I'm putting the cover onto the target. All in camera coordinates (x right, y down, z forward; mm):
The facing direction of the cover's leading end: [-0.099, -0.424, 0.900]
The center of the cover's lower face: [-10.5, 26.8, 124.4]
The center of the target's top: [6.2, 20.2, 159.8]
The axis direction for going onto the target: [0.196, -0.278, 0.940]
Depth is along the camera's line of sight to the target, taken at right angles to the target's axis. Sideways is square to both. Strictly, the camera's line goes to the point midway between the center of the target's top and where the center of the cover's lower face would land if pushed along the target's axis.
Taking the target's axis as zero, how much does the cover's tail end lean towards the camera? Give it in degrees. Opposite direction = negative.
-1
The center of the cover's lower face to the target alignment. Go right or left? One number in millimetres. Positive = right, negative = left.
10.1
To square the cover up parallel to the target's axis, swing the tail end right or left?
Left
